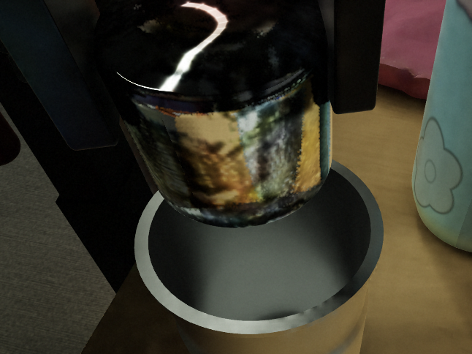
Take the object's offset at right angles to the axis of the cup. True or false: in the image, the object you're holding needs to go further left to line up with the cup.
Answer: False
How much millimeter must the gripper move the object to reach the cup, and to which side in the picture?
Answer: 1.1 mm to the right
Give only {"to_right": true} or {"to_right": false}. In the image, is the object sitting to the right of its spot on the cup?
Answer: {"to_right": false}
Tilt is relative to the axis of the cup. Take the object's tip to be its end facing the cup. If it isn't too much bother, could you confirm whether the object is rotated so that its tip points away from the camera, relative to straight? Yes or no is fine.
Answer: Yes
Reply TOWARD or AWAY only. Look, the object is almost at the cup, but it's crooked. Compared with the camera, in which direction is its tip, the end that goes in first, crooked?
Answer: AWAY
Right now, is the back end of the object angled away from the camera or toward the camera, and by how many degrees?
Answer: Toward the camera, 5.9 degrees
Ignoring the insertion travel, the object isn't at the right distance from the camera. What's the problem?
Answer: It's too far from the camera.
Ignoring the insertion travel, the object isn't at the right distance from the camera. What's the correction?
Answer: Bring it closer to the camera.
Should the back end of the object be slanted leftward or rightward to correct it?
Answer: It should be slanted rightward.
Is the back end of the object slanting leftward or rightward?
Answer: It slants leftward.
